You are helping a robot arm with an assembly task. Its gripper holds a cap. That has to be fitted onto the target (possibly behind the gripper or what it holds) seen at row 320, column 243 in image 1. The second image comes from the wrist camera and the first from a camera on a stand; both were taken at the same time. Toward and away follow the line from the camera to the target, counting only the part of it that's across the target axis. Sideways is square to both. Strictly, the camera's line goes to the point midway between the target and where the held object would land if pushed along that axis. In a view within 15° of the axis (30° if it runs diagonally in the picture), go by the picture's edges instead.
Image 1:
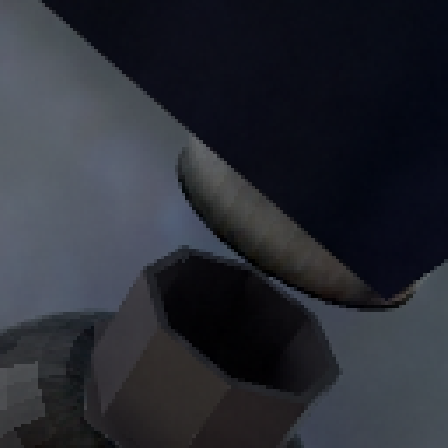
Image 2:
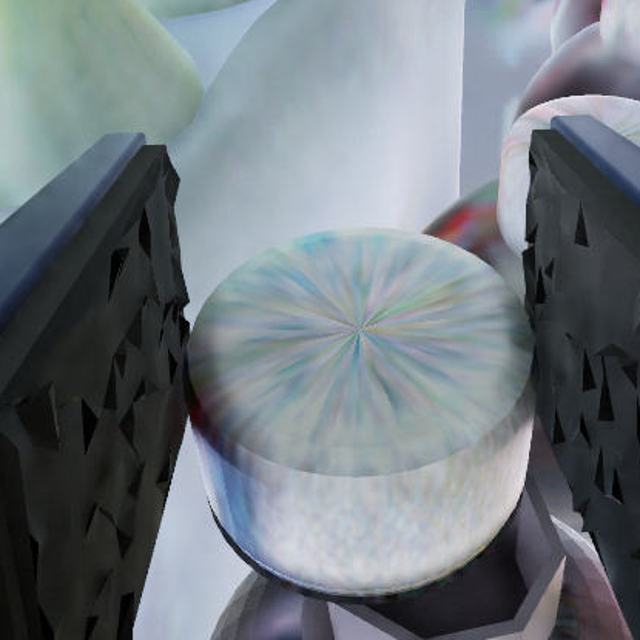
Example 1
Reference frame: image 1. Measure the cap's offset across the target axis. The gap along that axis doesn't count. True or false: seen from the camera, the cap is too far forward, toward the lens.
False

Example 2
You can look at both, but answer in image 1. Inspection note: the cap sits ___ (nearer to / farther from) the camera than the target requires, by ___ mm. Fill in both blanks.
Farther from, 7.5 mm

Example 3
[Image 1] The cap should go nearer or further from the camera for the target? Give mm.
Nearer, 7.5 mm.
